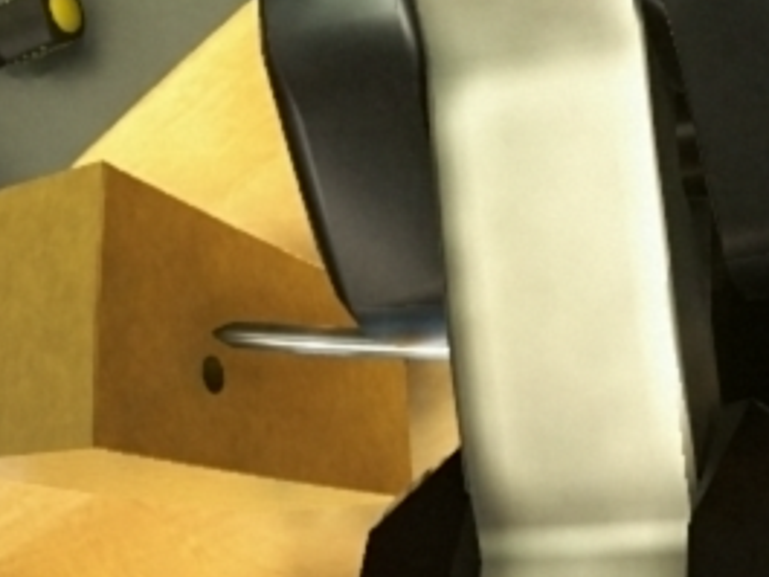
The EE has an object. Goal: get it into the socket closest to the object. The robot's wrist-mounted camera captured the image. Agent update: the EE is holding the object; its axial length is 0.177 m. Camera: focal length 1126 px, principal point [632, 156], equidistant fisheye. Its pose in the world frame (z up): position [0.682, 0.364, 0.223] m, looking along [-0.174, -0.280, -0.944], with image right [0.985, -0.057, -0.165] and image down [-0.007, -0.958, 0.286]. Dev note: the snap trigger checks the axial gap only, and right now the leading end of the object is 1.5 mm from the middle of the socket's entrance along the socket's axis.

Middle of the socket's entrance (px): [213, 374]
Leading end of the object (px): [215, 333]
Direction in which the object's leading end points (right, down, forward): [-0.93, 0.07, 0.36]
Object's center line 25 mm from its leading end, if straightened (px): [339, 311]
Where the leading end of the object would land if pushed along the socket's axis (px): [208, 335]
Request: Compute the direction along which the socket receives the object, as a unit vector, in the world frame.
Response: [-0.98, -0.21, 0.00]
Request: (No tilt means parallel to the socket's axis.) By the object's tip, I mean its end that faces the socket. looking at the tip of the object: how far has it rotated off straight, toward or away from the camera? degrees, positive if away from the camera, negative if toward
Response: +7°
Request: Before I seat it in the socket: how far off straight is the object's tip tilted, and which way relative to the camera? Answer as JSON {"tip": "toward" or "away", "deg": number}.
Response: {"tip": "away", "deg": 7}
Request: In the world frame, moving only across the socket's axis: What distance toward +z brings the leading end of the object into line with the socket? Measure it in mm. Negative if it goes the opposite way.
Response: 3.0
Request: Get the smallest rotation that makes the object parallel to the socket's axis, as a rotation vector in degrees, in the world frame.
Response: [-2, 9, 6]
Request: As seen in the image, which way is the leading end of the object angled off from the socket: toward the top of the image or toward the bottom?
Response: top
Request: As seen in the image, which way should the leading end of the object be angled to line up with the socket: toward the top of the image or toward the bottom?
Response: bottom
